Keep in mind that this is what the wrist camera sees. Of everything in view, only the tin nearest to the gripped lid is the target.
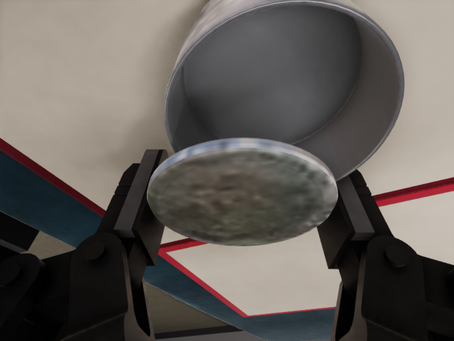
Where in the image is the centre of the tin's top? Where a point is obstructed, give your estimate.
(277, 131)
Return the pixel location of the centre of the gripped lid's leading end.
(240, 202)
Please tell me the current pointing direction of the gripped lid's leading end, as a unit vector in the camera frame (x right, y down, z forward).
[0.02, -0.78, 0.62]
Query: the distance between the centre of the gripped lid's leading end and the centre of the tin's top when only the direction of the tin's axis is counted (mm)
2.7
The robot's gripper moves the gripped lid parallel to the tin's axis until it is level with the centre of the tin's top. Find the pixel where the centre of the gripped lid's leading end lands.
(240, 195)
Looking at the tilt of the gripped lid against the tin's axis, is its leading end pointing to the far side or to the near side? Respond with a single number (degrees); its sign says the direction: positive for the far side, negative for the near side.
-5
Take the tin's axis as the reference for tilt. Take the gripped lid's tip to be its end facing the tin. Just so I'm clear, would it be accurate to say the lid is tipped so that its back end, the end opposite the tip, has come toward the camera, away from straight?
No
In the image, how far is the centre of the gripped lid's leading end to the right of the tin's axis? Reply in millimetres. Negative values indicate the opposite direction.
-11.9
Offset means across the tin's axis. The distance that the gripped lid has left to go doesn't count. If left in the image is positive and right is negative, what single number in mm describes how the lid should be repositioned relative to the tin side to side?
-11.9 mm
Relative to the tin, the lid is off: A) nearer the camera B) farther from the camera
B
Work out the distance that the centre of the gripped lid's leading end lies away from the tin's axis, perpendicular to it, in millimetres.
28.1
